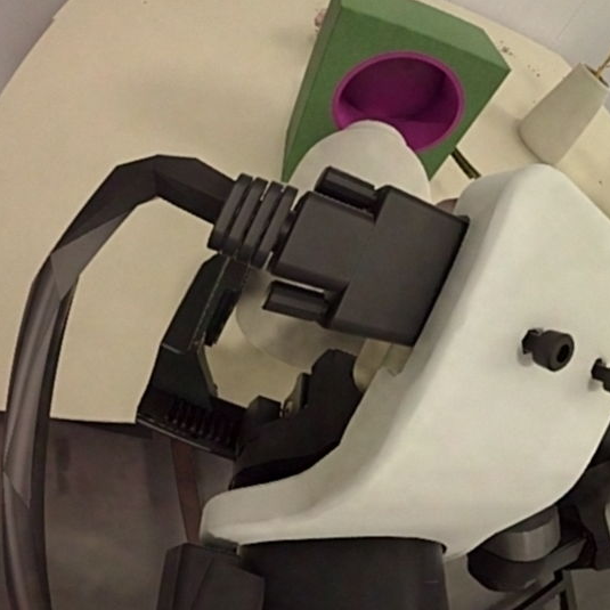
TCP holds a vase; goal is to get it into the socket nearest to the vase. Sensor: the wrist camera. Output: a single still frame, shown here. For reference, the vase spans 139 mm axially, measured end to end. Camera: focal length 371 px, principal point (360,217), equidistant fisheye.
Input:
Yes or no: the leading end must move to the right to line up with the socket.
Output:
Yes

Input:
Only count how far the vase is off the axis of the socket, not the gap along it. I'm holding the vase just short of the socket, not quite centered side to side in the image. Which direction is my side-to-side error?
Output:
Leftward.

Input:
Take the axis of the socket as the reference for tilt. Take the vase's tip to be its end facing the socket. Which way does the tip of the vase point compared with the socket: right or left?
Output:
Right

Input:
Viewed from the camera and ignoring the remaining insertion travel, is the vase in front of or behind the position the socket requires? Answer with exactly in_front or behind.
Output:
behind

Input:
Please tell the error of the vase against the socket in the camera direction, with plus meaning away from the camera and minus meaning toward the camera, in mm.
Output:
+22 mm

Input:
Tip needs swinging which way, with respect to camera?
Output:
Toward the camera.

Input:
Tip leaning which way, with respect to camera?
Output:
Away from the camera.

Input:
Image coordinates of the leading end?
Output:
(371,150)

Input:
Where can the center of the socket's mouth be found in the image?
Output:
(399,109)

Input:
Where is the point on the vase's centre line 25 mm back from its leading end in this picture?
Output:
(366,173)

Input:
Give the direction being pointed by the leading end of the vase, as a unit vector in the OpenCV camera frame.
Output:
[0.16, -0.70, 0.69]

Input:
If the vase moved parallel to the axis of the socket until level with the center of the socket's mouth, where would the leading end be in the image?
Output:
(370,140)
